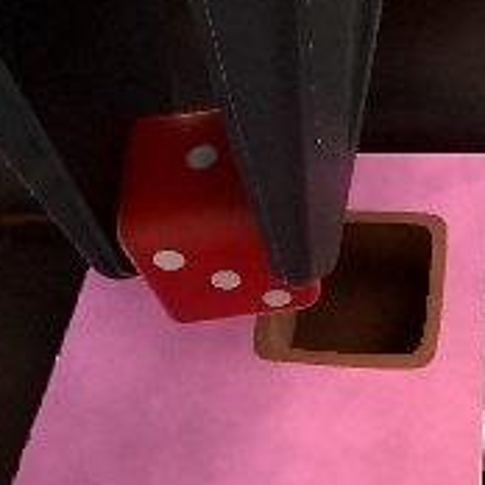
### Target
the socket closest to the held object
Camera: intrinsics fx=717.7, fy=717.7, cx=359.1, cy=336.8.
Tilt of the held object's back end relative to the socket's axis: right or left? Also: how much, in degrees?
Right, 2°
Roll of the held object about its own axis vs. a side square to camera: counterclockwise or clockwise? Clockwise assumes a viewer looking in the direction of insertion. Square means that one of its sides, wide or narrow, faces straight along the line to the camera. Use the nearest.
Clockwise
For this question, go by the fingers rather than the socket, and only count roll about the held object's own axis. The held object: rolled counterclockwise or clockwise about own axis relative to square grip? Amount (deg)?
Counterclockwise, 12°
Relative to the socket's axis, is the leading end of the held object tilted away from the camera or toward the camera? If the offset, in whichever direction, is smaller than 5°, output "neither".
neither
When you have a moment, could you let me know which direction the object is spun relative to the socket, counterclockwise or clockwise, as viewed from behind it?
Counterclockwise
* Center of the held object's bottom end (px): [248, 264]
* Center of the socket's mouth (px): [352, 284]
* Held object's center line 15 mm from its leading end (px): [201, 156]
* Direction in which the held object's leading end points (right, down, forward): [0.12, 0.51, 0.85]
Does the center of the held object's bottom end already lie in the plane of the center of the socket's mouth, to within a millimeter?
No
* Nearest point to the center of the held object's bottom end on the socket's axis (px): [337, 231]
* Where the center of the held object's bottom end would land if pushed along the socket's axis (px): [272, 313]
